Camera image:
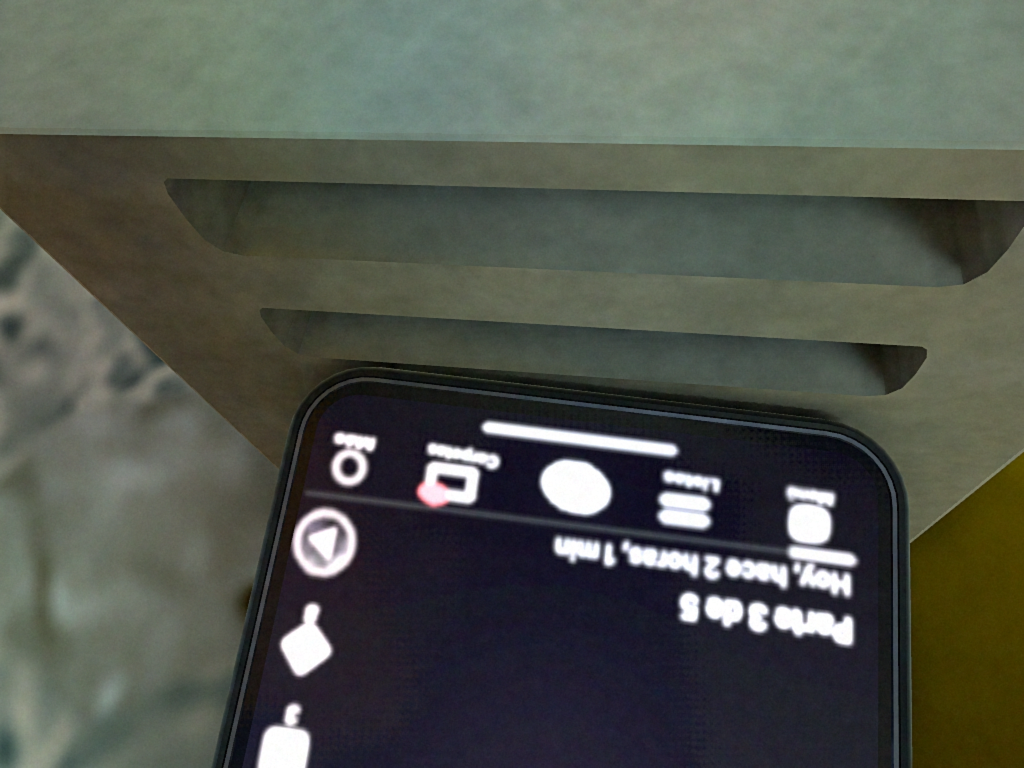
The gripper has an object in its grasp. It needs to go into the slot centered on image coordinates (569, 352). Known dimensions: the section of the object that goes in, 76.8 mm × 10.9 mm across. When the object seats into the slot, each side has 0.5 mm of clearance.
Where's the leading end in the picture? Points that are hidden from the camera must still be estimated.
(594, 397)
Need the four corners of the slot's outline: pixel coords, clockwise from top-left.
(252, 307), (935, 347), (897, 398), (289, 355)
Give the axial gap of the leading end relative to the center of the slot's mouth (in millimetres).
1 mm
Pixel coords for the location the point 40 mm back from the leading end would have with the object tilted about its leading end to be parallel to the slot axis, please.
(559, 729)
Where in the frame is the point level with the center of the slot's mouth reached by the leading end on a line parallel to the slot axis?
(595, 391)
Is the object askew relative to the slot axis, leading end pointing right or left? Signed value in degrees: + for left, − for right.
0
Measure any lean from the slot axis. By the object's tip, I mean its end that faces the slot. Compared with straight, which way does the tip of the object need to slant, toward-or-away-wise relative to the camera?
Away from the camera
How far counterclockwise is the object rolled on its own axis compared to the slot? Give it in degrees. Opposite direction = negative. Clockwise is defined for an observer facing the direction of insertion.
-5
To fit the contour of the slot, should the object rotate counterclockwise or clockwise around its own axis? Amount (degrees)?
Counterclockwise, 5 deg
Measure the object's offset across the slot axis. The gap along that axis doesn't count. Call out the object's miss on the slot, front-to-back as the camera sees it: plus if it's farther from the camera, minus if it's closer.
+10 mm
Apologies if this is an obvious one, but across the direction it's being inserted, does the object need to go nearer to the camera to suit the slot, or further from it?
nearer
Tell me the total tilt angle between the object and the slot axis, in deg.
11 deg
